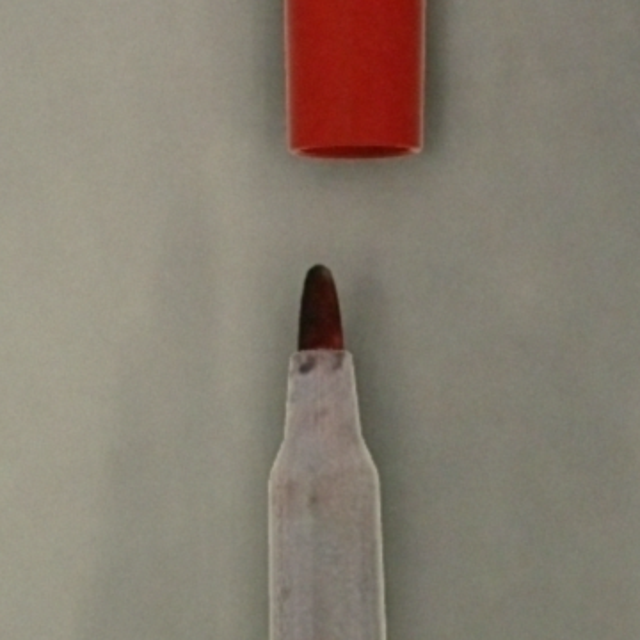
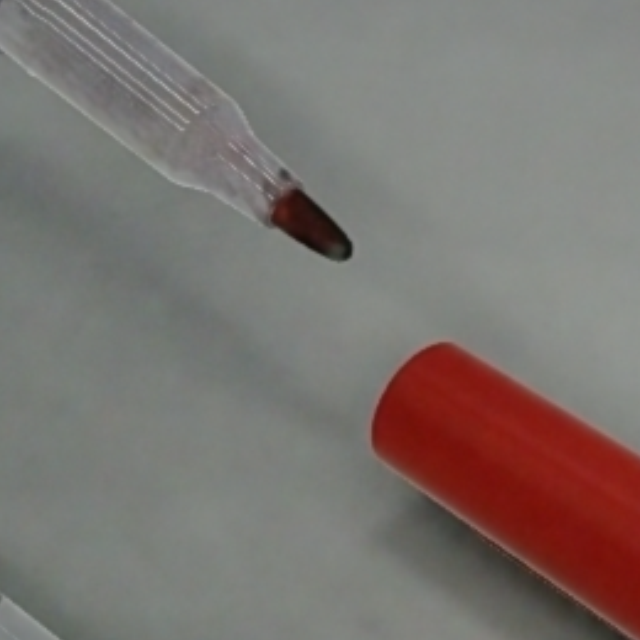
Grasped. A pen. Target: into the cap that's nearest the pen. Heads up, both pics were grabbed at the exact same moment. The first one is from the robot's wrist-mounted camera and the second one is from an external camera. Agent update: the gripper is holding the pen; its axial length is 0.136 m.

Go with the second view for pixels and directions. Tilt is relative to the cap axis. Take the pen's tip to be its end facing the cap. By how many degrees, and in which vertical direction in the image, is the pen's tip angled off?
6° down

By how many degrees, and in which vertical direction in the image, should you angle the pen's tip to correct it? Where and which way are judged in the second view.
6° up

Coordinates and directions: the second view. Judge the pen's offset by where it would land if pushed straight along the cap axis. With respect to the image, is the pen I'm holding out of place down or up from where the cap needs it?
up

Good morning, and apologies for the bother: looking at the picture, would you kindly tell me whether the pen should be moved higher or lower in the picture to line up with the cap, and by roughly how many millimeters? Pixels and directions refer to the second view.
Lower, by 6.7 mm

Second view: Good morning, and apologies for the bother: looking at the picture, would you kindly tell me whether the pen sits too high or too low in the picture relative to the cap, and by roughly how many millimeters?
Too high, by 6.7 mm

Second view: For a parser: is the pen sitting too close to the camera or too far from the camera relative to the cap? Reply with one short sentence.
It is too close to the camera.

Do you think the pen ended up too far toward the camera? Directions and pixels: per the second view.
Yes

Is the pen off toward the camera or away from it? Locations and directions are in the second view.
toward

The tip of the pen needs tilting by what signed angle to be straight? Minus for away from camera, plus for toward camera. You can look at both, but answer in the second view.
+11°
